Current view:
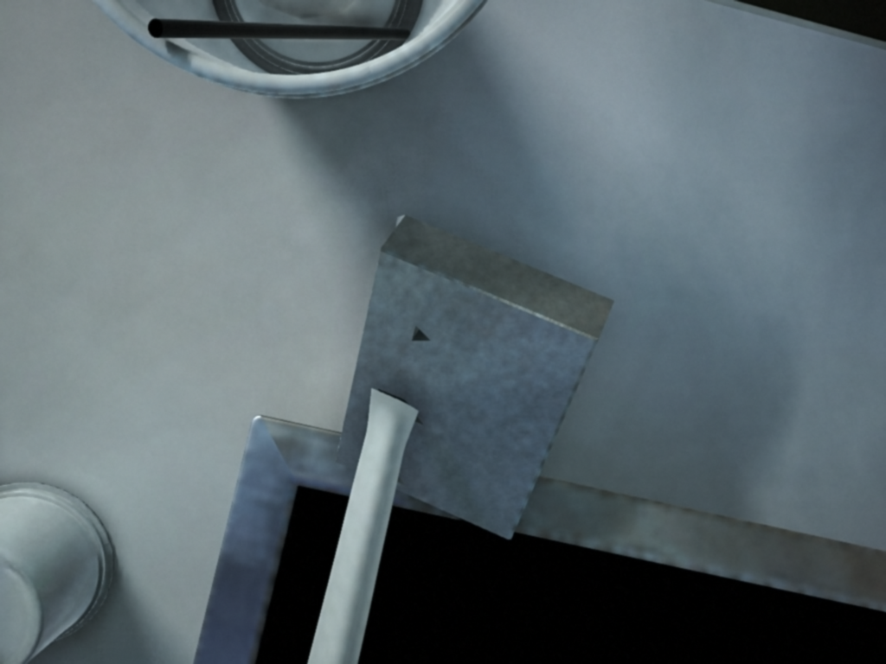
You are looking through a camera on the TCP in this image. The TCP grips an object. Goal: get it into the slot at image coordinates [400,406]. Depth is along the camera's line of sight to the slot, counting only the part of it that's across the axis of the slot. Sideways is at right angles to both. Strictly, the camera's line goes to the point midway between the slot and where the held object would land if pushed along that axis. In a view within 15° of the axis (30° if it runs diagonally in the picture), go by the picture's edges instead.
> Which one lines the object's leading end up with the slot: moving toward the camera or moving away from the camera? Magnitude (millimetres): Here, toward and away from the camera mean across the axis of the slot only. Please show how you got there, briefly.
Leading end at [395, 399], slot at [400, 406]
Gap along the axis ≈ 7.0 mm
Pushed straight in, it lands at [406, 380]
Its miss has a component of 25.6 px toward the camera
Scale that way ≈ 2.71 px/mm
Offset = 25.6 / 2.71 = 9.4 mm
Answer: Away, 9.4 mm
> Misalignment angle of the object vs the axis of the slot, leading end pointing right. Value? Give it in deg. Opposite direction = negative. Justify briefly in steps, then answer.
Leading end at [395, 399]
50 mm back along its center line: [353, 581]
If it were straight, that would be at [301, 556]
The difference has a component of 57.9 px right
At about 4.87 px/mm, that's 57.9 / 4.87 = 11.9 mm
Its back end leans asin(11.9 / 50) = 14° that way, so its leading end points left
Answer: -14
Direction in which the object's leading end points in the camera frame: [0.14, -0.71, 0.69]
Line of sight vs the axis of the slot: 49°
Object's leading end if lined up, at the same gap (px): [389, 425]
